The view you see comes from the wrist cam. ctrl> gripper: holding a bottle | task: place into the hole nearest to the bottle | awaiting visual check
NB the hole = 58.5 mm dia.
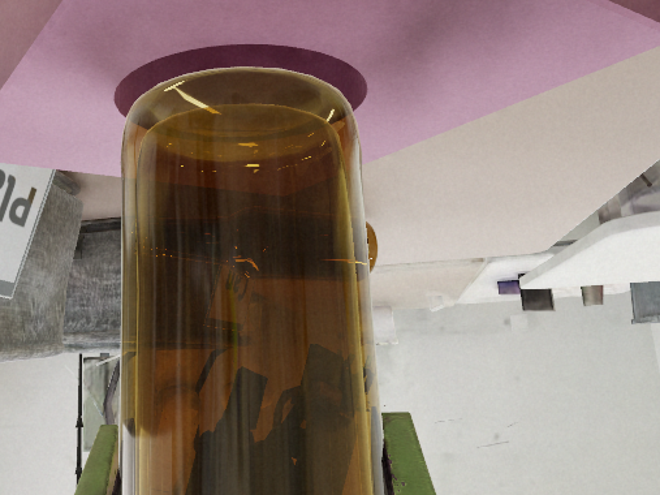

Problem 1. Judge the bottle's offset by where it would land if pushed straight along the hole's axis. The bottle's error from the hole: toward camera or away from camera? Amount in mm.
Toward camera, 2.5 mm.
